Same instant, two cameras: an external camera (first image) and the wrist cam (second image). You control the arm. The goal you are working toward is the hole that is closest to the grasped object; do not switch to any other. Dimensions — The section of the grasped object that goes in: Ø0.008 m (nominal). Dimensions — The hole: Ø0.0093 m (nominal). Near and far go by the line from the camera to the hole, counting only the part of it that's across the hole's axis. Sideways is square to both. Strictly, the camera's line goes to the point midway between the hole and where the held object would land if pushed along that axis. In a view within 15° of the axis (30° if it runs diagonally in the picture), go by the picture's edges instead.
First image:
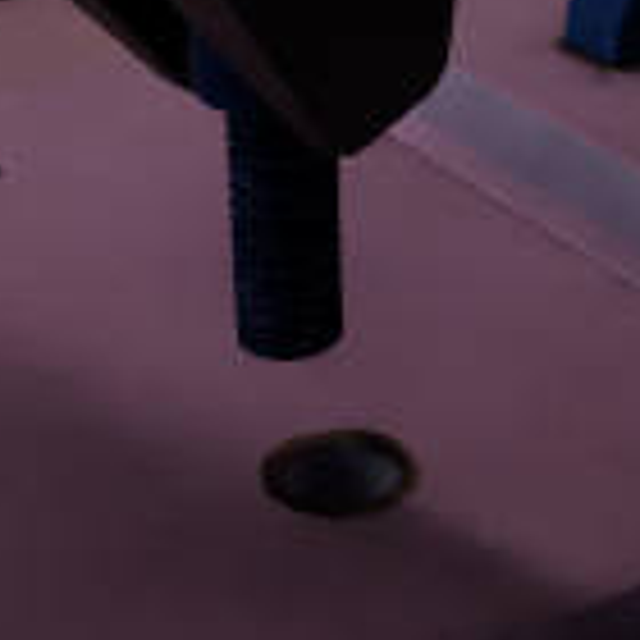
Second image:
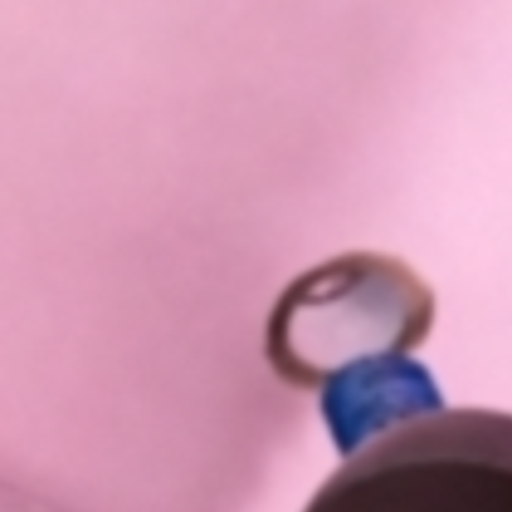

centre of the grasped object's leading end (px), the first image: [289, 334]
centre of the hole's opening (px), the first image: [340, 472]
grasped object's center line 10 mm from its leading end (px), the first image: [285, 214]
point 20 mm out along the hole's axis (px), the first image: [336, 240]
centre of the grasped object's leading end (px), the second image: [376, 394]
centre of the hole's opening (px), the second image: [349, 323]
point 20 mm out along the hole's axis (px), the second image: [429, 494]
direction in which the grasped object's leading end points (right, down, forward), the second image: [-0.24, -0.57, 0.78]
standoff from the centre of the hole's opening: 12.5 mm
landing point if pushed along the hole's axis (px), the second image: [328, 290]
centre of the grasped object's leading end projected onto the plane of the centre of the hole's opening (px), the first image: [293, 476]
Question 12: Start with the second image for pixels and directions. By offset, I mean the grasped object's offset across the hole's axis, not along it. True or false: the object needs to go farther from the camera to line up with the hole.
True
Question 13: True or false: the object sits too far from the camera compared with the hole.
False
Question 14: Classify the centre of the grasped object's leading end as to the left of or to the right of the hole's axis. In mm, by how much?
0.4 mm left
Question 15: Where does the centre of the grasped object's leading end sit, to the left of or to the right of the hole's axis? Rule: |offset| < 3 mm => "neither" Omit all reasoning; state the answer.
neither
